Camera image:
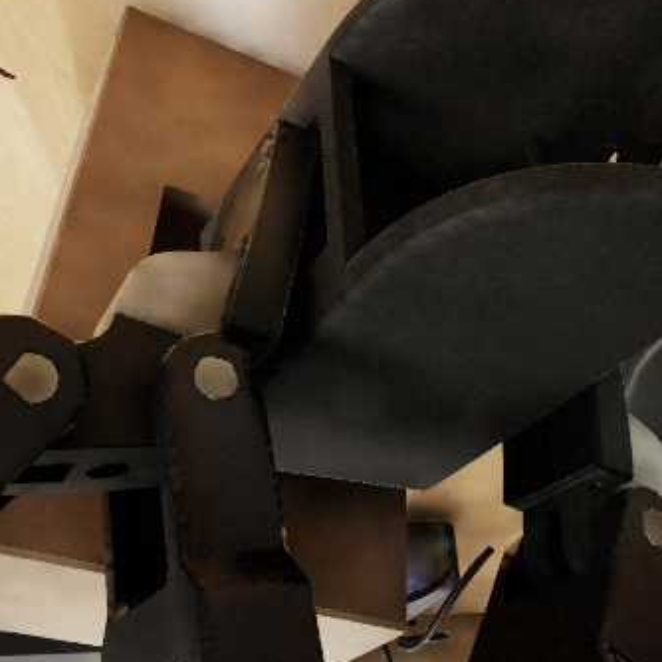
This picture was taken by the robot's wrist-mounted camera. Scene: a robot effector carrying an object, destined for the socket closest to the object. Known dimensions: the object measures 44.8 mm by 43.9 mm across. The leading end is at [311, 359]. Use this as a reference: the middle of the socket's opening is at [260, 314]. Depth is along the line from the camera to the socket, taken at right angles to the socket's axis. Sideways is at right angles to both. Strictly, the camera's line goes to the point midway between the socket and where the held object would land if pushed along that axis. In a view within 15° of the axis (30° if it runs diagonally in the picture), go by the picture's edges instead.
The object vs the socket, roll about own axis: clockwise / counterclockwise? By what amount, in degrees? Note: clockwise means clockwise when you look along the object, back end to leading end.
counterclockwise, 6°
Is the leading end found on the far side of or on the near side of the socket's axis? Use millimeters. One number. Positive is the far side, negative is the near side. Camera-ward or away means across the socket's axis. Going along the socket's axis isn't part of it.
-7.0
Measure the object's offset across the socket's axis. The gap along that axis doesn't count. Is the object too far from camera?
No
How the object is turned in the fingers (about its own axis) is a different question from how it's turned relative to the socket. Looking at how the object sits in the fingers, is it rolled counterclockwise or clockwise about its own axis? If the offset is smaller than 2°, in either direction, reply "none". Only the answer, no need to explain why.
counterclockwise
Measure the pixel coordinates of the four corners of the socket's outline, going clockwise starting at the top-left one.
[164, 183], [368, 255], [364, 455], [119, 390]
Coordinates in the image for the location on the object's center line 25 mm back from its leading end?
[381, 288]
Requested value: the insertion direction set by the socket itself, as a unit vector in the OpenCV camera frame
[-0.46, 0.54, 0.70]
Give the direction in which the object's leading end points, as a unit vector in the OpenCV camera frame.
[-0.48, 0.53, 0.70]
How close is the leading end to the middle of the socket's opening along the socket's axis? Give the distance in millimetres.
8.3 mm
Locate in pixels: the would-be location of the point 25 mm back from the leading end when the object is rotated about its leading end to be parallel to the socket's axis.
[378, 287]
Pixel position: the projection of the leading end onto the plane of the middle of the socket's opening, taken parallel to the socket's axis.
[292, 380]
